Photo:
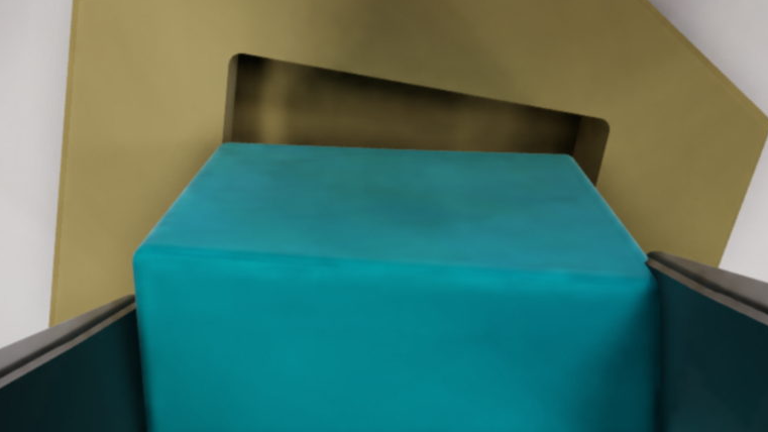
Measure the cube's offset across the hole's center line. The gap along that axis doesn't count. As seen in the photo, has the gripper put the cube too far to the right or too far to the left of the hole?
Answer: It has put it too far to the left.

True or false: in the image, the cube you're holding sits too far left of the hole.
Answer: True

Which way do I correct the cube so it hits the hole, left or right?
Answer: right

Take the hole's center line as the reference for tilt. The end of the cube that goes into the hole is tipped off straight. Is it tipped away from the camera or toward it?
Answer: away

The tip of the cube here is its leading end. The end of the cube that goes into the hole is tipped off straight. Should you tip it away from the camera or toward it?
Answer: toward

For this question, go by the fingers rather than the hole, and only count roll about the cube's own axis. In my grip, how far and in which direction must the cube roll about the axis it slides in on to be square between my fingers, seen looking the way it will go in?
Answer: 7.6° counterclockwise

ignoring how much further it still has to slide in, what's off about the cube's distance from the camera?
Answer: it's too far

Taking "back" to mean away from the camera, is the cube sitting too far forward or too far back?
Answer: too far back

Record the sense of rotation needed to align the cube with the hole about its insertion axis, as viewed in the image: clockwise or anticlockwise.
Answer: clockwise

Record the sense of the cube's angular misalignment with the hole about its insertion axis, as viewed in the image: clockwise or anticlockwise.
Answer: anticlockwise
